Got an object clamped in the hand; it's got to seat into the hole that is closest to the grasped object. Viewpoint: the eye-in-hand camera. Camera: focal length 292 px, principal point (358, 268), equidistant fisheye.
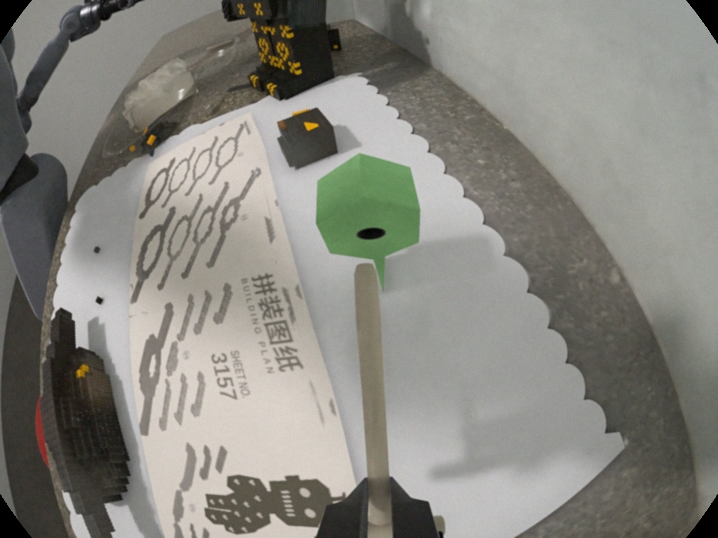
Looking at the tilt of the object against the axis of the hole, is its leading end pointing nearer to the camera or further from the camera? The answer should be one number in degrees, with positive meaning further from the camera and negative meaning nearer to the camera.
-1
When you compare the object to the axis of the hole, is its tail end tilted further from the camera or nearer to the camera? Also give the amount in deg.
1 degree further
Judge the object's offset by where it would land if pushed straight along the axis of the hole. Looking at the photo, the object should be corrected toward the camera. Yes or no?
Yes
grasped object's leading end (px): (364, 263)
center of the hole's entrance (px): (371, 233)
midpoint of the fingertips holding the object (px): (378, 479)
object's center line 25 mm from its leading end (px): (367, 310)
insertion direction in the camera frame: [-0.06, -0.89, 0.46]
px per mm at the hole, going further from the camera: 1.1
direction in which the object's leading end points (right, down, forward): [-0.05, -0.89, 0.45]
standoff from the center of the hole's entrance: 16 mm
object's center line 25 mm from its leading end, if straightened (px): (368, 310)
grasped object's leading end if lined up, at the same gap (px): (373, 259)
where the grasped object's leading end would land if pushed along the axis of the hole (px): (362, 238)
